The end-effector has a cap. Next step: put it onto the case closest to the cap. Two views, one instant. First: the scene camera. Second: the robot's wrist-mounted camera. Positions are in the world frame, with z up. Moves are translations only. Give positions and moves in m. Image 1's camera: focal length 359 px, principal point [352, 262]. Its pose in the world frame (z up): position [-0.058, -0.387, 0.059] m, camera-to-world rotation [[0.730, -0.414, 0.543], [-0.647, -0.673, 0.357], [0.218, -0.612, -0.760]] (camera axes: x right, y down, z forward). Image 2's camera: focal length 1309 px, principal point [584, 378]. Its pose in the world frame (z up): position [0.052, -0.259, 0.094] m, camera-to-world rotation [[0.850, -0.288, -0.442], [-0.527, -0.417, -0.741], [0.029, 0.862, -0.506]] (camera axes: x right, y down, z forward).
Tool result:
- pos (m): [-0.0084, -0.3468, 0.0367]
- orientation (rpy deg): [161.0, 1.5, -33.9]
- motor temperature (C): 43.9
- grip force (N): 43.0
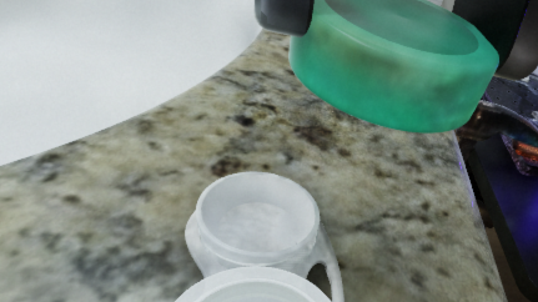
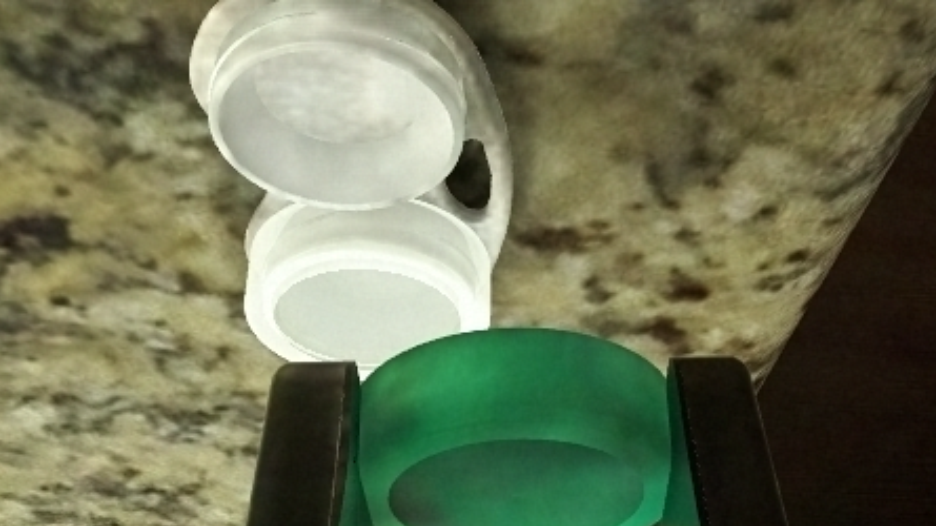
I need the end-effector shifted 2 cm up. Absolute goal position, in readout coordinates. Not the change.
[-0.0084, -0.3468, 0.0567]
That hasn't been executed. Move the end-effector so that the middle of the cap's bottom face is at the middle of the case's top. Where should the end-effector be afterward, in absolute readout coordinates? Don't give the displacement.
[-0.0228, -0.3348, 0.0037]
